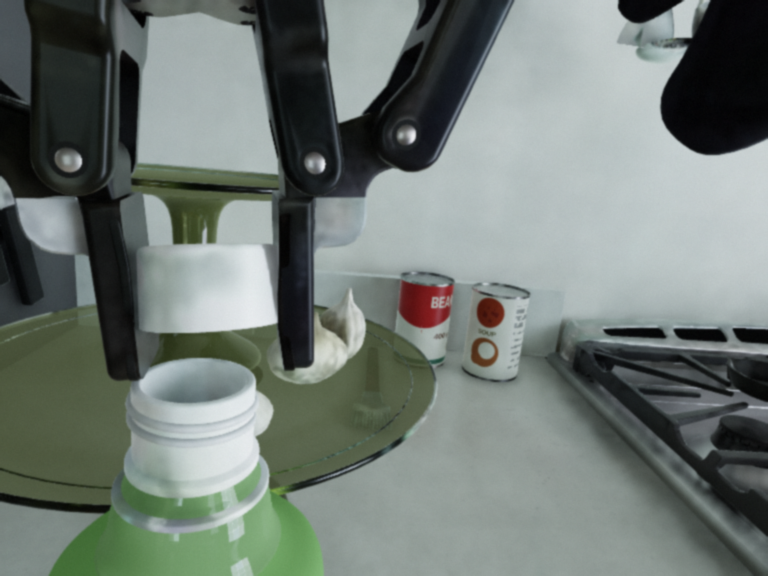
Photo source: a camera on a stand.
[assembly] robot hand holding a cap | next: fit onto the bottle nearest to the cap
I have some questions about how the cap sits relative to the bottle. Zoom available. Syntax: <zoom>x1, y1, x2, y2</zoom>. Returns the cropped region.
<zoom>0, 140, 320, 460</zoom>
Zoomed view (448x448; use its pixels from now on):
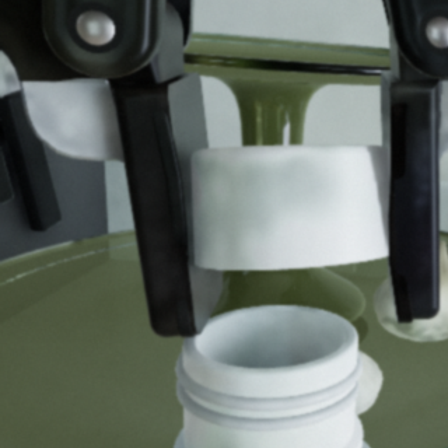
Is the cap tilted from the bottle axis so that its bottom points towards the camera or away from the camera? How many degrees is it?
Towards, 12°
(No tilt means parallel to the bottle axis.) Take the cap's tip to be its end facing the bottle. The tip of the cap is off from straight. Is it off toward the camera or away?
toward
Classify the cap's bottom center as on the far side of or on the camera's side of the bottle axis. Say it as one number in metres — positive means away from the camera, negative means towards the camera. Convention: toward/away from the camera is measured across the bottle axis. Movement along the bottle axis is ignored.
0.0019
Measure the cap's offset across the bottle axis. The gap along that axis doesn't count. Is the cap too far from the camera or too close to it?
Too far from the camera, by 1.9 mm.
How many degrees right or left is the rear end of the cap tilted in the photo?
3° left.
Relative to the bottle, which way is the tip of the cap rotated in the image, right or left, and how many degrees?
Right, 3 degrees
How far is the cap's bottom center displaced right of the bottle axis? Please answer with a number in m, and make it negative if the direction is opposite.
0.0038
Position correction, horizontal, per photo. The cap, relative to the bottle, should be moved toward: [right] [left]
Left
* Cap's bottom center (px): (300, 256)
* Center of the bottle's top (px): (273, 334)
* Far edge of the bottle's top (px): (275, 303)
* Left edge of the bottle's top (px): (182, 338)
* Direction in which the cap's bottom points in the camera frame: [0.03, 1.00, 0.06]
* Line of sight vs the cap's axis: 84°
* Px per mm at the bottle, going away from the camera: 2.6
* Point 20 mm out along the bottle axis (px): (274, 211)
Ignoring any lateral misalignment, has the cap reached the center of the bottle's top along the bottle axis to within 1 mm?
No
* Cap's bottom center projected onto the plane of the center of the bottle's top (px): (299, 328)
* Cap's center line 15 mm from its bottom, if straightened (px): (301, 163)
